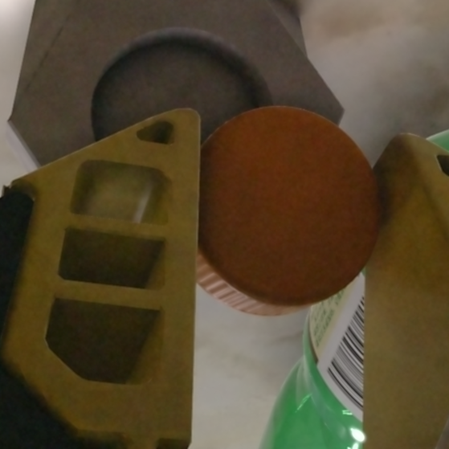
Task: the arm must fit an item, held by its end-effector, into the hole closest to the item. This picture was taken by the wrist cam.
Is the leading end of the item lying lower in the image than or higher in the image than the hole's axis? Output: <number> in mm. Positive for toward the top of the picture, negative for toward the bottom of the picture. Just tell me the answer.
-19

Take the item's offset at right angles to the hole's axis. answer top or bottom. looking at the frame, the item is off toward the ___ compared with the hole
bottom
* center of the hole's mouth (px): (185, 114)
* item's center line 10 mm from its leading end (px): (283, 204)
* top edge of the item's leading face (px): (265, 124)
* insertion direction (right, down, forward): [-0.26, 0.32, 0.91]
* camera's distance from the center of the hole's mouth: 16.2 cm
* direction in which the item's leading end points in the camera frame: [-0.24, 0.33, 0.91]
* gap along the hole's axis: 10 mm
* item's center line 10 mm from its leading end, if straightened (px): (284, 205)
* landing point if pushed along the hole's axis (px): (250, 227)
